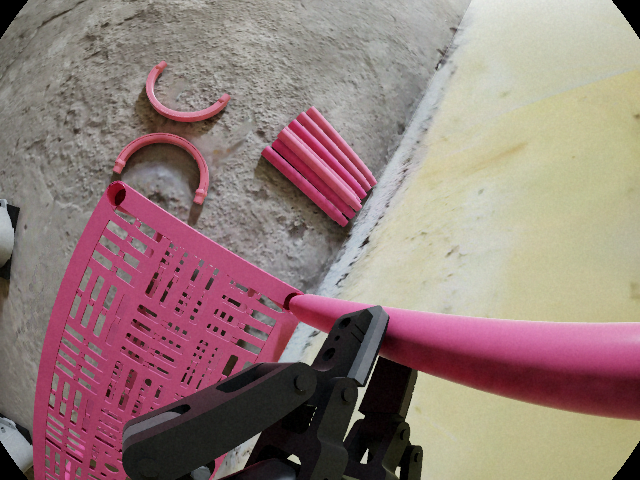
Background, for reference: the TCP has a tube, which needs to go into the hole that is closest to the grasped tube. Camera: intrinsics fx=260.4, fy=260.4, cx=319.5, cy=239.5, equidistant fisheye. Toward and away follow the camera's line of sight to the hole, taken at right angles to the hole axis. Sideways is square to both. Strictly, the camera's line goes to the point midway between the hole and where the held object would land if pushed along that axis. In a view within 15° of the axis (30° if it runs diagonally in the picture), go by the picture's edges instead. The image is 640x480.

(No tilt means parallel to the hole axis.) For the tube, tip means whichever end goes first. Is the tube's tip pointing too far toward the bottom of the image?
Yes

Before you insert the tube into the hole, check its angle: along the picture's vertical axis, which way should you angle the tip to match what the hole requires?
Up

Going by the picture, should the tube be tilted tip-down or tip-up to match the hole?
tip-up
